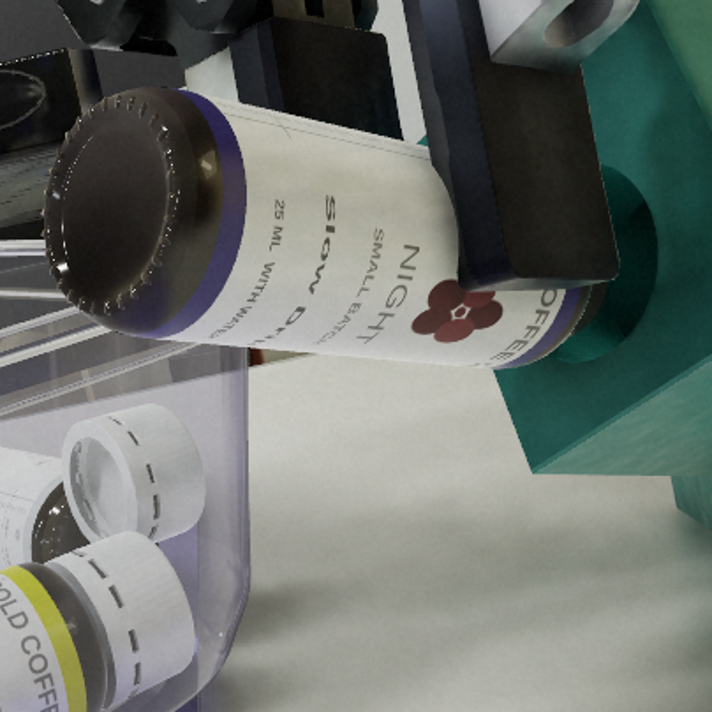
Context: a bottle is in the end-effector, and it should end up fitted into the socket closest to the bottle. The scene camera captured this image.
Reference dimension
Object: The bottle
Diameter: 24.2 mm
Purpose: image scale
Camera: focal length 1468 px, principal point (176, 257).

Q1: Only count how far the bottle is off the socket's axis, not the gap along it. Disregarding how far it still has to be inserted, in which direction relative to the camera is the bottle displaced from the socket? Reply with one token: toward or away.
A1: toward

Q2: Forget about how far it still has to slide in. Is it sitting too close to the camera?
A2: Yes

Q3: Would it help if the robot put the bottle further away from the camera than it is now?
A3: Yes

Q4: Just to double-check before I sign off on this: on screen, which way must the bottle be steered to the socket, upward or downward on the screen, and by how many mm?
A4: Upward, 2.2 mm

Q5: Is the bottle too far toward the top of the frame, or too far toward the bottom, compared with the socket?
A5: Too far toward the bottom

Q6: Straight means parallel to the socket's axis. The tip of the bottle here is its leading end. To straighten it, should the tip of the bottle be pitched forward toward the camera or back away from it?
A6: The tip should be pitched forward toward the camera.
